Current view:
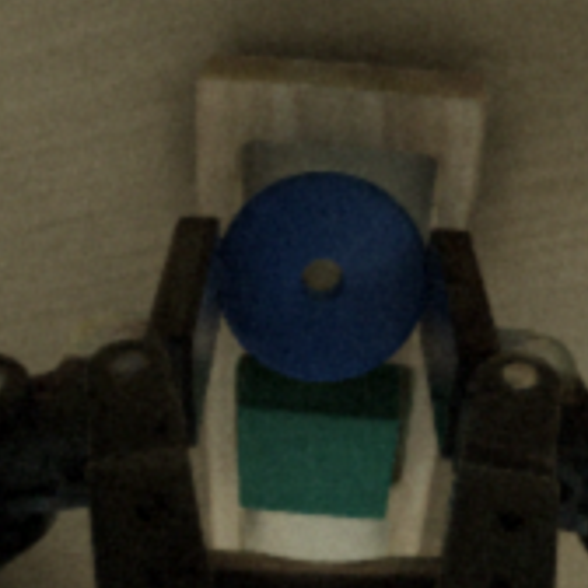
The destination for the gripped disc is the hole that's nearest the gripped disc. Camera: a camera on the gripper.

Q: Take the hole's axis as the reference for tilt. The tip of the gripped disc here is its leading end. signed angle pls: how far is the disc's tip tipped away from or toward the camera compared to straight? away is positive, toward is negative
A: +24°

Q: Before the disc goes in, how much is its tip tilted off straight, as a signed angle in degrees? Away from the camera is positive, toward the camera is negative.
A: +24°

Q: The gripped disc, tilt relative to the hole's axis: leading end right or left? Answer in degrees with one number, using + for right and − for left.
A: -3

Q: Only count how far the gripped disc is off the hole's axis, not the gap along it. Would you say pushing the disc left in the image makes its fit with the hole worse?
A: Yes

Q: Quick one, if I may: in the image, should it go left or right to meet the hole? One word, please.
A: right

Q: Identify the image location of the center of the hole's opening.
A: [334, 236]

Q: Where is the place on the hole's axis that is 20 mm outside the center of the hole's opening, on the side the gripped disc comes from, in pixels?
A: [327, 294]

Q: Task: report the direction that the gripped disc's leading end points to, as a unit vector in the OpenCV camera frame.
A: [-0.06, -0.09, 0.99]

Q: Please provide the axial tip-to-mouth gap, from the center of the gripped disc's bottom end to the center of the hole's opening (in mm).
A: 12.6 mm

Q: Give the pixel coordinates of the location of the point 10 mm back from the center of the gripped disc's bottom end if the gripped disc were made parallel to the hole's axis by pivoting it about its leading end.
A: [317, 301]

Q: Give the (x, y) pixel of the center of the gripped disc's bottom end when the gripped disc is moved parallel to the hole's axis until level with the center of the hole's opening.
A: [325, 234]
